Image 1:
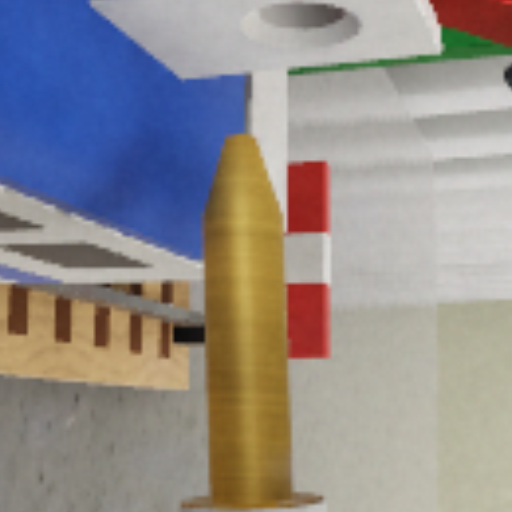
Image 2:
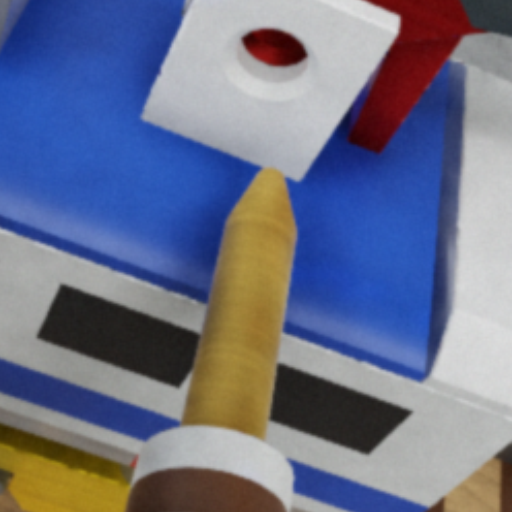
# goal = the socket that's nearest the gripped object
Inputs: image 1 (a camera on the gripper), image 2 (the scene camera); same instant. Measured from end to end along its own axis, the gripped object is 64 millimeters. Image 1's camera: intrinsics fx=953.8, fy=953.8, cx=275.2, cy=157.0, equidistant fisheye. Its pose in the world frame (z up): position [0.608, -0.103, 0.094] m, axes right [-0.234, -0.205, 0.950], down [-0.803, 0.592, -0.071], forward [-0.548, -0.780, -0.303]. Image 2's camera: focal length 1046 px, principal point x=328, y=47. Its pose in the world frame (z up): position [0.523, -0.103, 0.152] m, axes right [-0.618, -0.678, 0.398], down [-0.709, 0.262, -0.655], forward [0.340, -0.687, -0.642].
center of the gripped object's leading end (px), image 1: x=240, y=138
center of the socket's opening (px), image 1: x=302, y=24
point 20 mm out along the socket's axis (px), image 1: x=296, y=231
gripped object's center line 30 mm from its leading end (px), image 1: x=249, y=442
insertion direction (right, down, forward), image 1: [0.03, -0.97, 0.25]
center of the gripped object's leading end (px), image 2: x=271, y=177
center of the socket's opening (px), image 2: x=270, y=63
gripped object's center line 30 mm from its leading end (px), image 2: x=227, y=410
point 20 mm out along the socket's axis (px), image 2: x=234, y=194
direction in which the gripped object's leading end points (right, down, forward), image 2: [0.10, -0.63, 0.77]
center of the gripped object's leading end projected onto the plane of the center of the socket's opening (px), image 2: x=285, y=118
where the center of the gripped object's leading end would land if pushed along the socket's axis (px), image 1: x=244, y=50

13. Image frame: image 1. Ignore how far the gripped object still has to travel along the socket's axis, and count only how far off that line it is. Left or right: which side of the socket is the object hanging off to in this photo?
left

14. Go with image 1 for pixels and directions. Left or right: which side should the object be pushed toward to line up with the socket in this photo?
right

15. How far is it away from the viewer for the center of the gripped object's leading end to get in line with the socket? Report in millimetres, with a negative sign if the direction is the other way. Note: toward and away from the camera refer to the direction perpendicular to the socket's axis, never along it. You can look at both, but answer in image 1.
-7.3

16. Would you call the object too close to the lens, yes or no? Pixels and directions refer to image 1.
No

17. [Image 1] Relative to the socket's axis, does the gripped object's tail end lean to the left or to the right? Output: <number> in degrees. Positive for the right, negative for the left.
3.9

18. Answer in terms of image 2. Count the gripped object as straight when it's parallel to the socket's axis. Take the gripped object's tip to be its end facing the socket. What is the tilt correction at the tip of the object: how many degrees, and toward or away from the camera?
3.2° toward the camera

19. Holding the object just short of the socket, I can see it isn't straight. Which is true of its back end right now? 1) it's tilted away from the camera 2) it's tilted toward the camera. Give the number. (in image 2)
2
